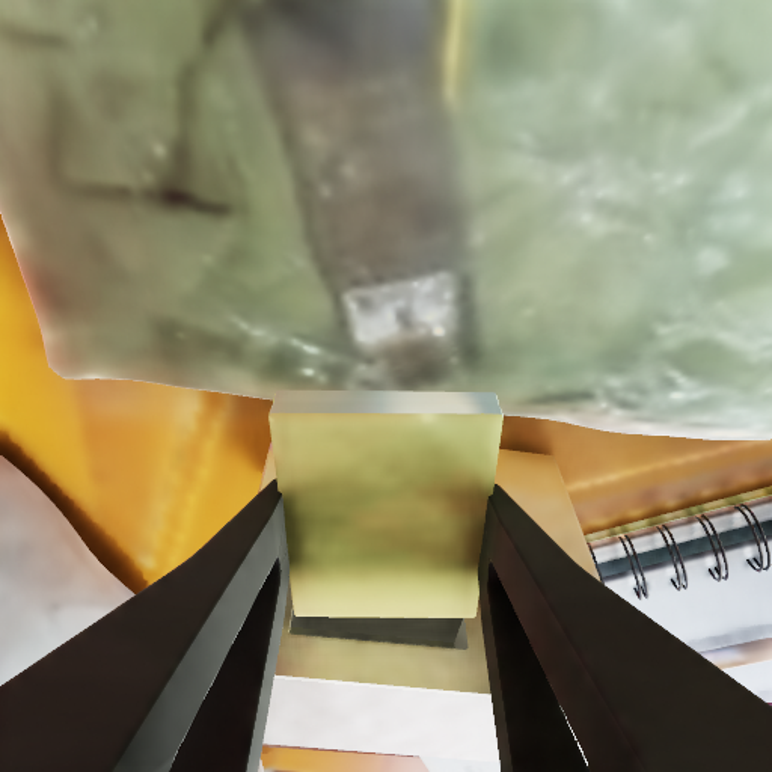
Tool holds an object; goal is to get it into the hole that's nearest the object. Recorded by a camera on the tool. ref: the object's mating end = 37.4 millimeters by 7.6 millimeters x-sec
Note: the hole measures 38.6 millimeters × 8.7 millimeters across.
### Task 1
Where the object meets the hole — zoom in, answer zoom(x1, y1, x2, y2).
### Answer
zoom(130, 260, 570, 700)
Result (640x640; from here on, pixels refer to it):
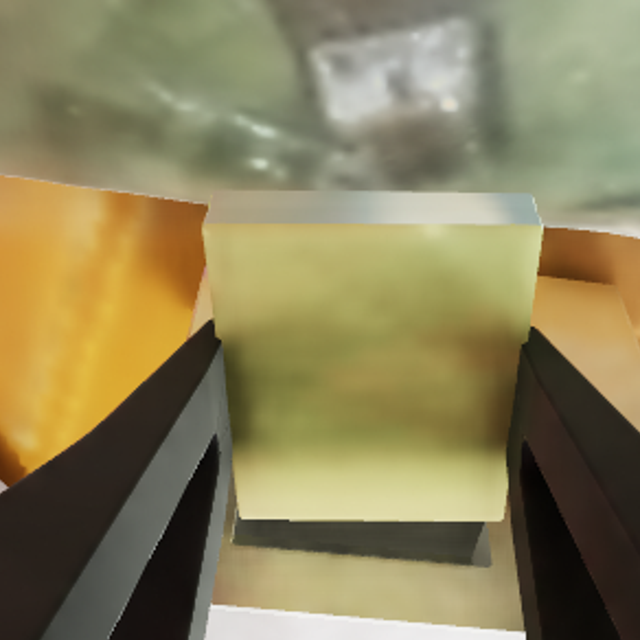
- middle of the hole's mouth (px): x=363, y=530
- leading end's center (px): x=371, y=501
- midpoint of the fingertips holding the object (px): x=371, y=356
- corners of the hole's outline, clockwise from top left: x=238, y=493, x=486, y=518, x=492, y=569, x=230, y=544
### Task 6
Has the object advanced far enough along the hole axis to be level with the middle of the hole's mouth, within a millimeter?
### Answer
no
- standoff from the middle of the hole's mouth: 0.72 cm
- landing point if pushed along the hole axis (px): x=363, y=531
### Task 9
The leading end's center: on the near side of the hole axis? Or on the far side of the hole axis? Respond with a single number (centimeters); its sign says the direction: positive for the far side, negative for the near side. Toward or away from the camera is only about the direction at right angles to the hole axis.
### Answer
-0.01
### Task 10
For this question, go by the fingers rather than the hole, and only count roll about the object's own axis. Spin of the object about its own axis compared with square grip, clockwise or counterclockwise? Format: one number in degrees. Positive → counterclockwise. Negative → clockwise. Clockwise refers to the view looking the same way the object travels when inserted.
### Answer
0
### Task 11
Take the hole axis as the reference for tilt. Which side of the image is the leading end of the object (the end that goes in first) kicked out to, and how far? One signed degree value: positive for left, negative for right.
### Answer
-9°
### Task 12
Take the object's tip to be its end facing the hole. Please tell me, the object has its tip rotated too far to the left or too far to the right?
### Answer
Too far to the right.
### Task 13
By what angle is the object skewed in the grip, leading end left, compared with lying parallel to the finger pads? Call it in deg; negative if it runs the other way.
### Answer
-1
